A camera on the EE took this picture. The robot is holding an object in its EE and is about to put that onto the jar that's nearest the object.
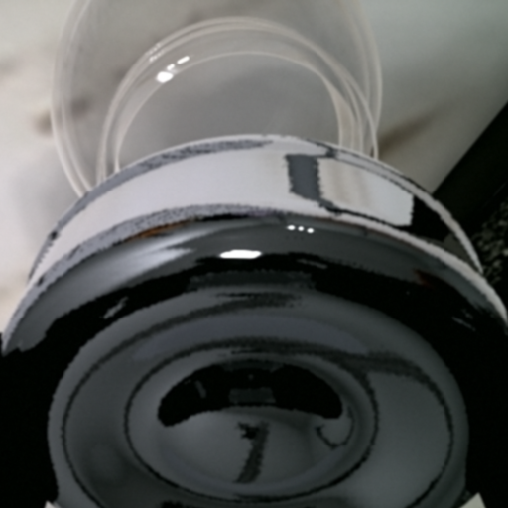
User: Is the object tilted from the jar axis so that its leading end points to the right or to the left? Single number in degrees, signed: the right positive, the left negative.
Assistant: 7
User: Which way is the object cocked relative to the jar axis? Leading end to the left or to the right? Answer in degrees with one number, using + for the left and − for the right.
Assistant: -7
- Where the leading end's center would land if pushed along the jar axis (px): (218, 220)
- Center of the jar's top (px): (241, 193)
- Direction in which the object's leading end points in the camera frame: [0.04, -0.62, 0.78]
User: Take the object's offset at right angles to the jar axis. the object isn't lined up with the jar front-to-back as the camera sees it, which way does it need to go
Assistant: forward, toward the camera
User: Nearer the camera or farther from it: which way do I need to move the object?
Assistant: Nearer the camera.
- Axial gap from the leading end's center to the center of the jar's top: 35.7 mm
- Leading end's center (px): (248, 354)
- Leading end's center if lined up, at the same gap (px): (284, 320)
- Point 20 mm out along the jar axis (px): (261, 251)
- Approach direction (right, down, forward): [-0.09, -0.60, 0.79]
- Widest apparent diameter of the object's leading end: 459 px
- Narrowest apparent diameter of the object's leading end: 350 px
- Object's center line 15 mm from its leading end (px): (252, 459)
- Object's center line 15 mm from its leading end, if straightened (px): (272, 456)
